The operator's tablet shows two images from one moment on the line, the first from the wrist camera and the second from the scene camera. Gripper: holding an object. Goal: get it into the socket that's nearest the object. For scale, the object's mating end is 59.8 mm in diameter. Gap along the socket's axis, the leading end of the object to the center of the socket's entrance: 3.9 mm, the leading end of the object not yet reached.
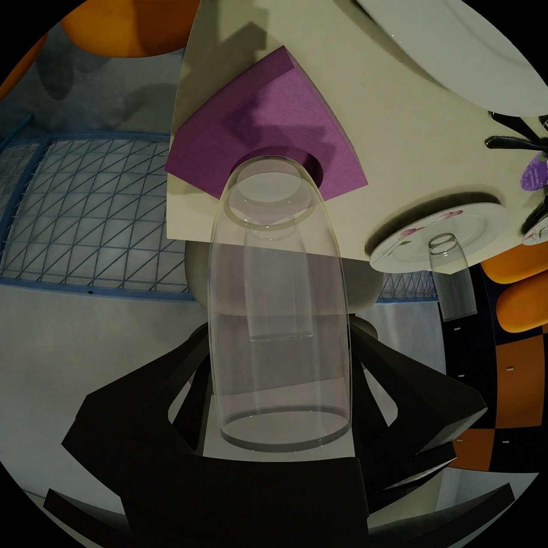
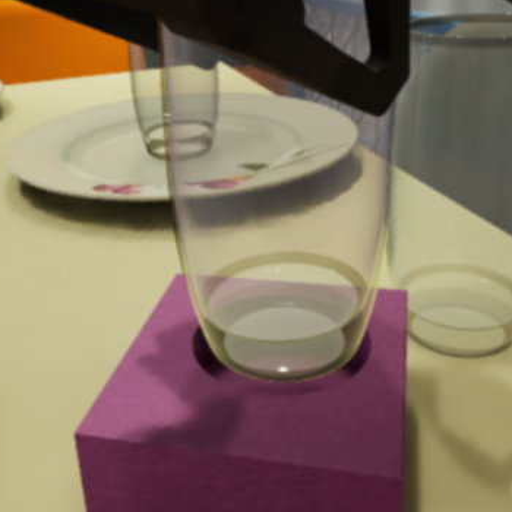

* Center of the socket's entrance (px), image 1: (276, 181)
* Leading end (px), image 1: (269, 183)
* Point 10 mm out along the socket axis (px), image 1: (277, 193)
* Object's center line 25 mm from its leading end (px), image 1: (271, 215)
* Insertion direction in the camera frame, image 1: [-0.07, -0.95, 0.31]
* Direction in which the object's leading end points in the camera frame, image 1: [-0.06, -0.94, 0.34]
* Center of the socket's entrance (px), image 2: (280, 339)
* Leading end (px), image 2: (283, 339)
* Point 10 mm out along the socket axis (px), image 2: (279, 314)
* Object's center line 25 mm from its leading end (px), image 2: (281, 274)
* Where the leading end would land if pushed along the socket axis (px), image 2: (284, 349)
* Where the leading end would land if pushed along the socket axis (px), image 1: (268, 178)
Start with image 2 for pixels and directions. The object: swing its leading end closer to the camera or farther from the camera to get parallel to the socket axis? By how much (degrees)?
1° closer
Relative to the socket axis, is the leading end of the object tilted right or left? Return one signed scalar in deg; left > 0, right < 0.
-1
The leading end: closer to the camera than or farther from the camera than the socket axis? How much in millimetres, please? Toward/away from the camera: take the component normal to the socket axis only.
5.9 mm closer
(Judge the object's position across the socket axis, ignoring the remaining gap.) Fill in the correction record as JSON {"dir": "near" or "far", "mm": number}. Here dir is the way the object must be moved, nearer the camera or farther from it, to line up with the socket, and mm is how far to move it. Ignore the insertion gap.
{"dir": "far", "mm": 5.9}
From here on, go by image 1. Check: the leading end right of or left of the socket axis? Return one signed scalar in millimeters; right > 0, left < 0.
-4.9
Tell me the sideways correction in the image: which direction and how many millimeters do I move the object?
Right, 4.9 mm
